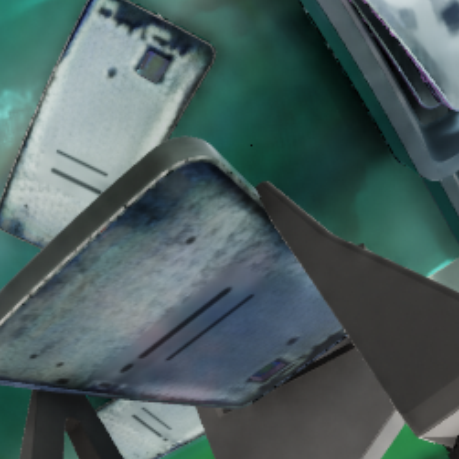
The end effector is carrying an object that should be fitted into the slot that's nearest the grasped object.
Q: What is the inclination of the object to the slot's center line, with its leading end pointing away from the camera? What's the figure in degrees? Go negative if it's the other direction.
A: 1.2

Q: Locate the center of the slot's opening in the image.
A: (288, 368)

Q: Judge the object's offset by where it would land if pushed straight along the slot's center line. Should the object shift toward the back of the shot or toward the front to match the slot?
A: Toward the back

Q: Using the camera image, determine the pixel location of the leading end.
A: (305, 358)

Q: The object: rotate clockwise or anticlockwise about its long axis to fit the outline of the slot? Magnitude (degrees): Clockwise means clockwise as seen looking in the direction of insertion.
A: 8.3° clockwise

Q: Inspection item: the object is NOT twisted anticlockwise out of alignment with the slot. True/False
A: False

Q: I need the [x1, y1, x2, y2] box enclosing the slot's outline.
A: [215, 318, 367, 414]

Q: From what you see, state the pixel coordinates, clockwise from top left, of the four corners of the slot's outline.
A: (215, 392), (356, 318), (367, 340), (224, 414)

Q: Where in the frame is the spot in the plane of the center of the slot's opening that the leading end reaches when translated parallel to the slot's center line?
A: (314, 361)

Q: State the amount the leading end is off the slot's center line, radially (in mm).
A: 14
